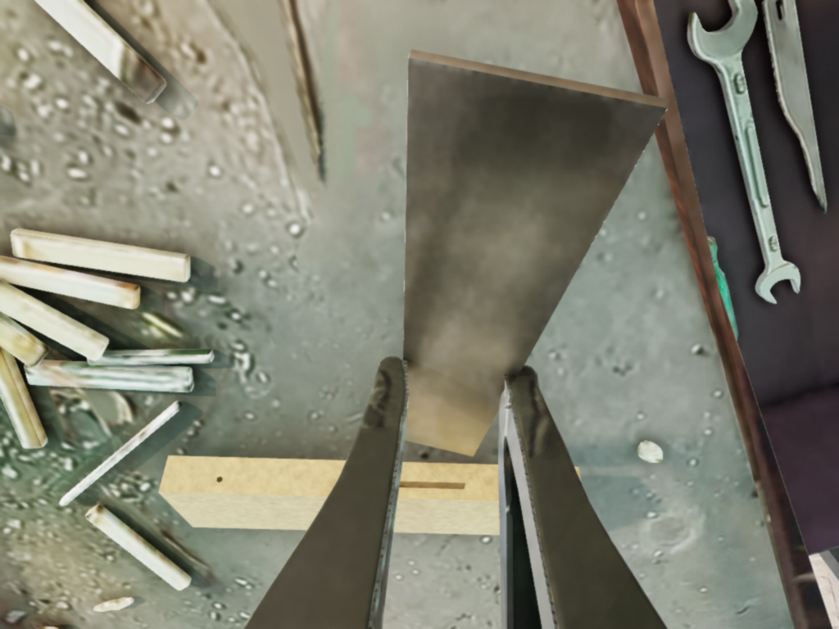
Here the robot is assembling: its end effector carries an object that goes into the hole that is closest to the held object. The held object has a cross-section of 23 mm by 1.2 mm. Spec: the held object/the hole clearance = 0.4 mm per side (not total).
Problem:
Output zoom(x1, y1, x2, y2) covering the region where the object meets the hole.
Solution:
zoom(280, 250, 590, 560)
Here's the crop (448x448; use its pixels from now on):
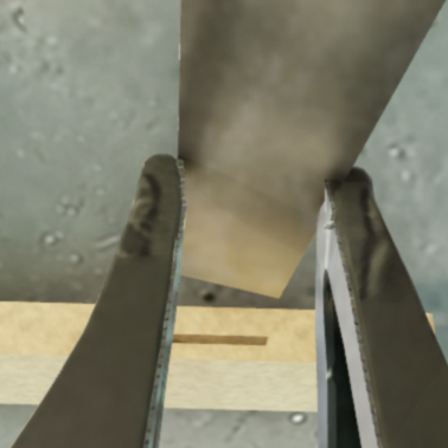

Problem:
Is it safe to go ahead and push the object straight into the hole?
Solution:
No. Tilt the object's tail end 10° to the far side, pivoting on its leading end. Twist it 12° counterclockwise, as seen from its tail end. Move the object 1 mm left and 9 mm to the near side. Then slide it straight in.

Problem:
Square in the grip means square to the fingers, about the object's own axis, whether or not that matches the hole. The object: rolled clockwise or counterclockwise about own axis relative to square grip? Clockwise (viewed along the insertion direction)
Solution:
Clockwise
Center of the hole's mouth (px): (214, 339)
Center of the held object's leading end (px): (227, 283)
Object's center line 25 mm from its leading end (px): (235, 255)
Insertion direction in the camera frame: [-0.03, 0.57, 0.82]

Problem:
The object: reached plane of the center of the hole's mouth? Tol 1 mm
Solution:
No
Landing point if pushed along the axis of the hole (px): (225, 299)
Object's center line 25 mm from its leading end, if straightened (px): (234, 233)
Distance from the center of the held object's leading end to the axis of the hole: 10 mm
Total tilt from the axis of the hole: 10°
